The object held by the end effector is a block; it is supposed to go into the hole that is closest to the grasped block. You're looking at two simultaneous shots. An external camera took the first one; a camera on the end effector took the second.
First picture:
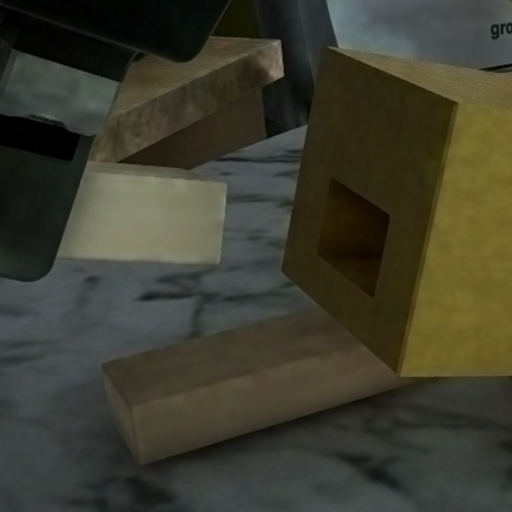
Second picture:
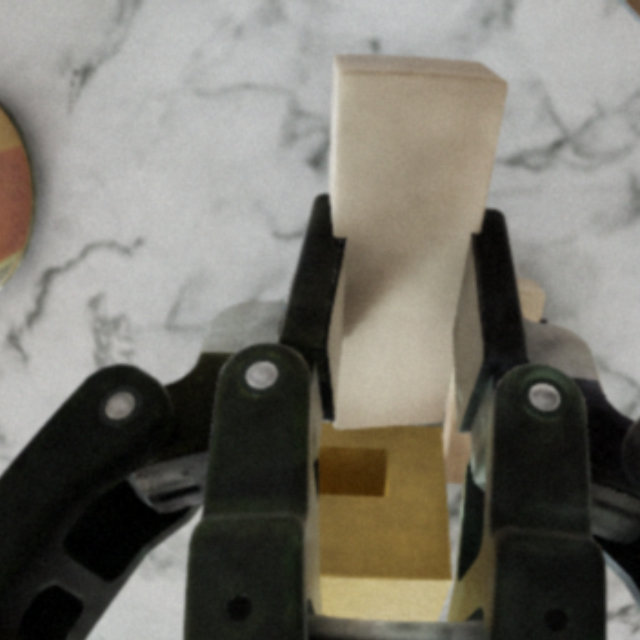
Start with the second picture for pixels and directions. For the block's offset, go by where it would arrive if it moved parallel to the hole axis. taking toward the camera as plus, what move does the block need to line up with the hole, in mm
+1 mm
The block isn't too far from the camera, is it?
Yes, it is.
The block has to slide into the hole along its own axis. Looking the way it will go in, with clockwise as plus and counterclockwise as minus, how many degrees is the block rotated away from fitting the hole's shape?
-9.1°
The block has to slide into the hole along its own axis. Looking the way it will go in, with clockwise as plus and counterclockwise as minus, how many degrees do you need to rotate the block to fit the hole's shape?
+9.1°
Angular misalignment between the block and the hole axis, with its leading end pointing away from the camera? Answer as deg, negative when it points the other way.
-0.6
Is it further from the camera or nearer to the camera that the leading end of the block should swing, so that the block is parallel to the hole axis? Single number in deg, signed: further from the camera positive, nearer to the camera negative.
0.6
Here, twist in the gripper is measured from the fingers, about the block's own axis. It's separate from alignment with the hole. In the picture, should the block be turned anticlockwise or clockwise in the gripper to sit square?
clockwise
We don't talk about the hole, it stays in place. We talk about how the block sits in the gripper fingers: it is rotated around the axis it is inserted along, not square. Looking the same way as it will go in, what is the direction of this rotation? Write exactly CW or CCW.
CCW
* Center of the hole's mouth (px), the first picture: (351, 235)
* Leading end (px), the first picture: (201, 214)
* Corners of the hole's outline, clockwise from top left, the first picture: (331, 176), (390, 215), (373, 299), (316, 253)
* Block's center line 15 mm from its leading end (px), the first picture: (119, 209)
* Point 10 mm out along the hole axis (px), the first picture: (302, 232)
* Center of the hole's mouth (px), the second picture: (340, 470)
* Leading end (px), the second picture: (384, 403)
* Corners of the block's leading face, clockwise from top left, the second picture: (328, 385), (430, 378), (443, 423), (333, 431)
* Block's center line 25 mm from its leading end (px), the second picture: (392, 318)
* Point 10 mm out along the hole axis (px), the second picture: (339, 446)
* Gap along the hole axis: 26 mm
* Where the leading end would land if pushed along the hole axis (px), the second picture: (379, 469)
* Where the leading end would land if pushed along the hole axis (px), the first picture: (327, 223)
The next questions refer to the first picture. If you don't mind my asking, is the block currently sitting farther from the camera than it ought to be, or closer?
farther
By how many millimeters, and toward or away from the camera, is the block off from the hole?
10 mm away from the camera.
